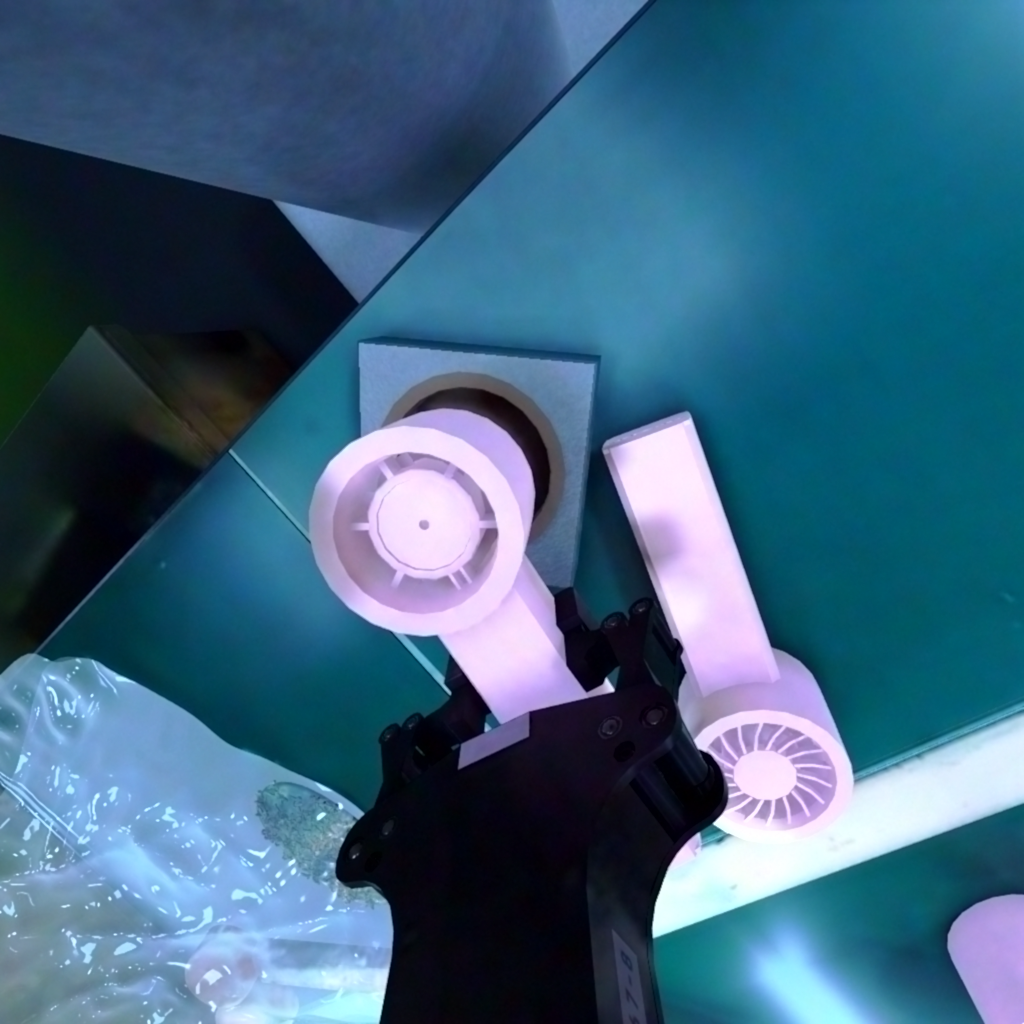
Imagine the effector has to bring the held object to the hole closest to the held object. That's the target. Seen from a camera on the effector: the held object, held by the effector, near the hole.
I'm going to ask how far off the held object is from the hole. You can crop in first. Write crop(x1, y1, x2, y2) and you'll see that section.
crop(360, 320, 680, 640)
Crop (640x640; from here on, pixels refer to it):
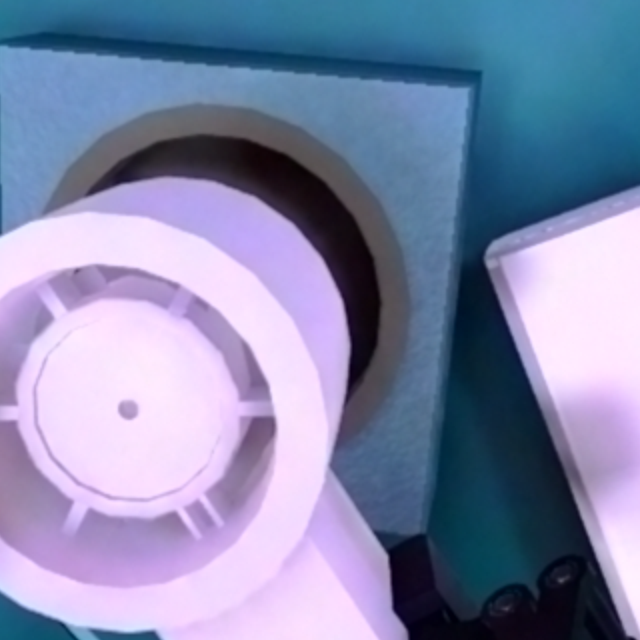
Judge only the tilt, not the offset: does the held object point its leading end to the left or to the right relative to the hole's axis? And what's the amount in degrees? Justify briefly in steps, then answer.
Leading end at [179, 349]
30 mm back along its center line: [139, 396]
If it were straight, that would be at [123, 409]
The difference has a component of 17.0 px to the right
At about 6.25 px/mm, that's 17.0 / 6.25 = 2.7 mm
Its tail end leans asin(2.7 / 30) = 5° that way, so its leading end points to the left
Answer: Left, 5°
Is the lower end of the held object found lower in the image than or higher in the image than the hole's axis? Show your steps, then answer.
Leading end at [179, 349], hole at [215, 302]
Gap along the axis ≈ 26.2 mm
Pushed straight in, it lands at [218, 308]
Its miss has a component of 5.2 px toward the bottom of the picture
Scale that way ≈ 4.91 px/mm
Offset = 5.2 / 4.91 = 1.1 mm
Answer: Lower
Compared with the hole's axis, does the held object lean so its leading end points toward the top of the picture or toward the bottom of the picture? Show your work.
Leading end at [179, 349]
30 mm back along its center line: [139, 396]
If it were straight, that would be at [123, 409]
The difference has a component of 13.8 px toward the top of the picture
At about 6.12 px/mm, that's 13.8 / 6.12 = 2.3 mm
Its tail end leans asin(2.3 / 30) = 4° that way, so its leading end points toward the bottom of the picture
Answer: Down
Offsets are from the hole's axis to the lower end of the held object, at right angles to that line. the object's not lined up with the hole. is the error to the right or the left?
to the right
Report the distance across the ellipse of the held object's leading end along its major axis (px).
343 px
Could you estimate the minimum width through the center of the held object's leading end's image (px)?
323 px
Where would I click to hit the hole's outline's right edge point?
[381, 312]
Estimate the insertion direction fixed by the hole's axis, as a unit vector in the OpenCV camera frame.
[0.20, -0.33, 0.92]
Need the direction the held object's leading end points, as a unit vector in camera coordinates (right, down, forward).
[0.11, -0.27, 0.96]
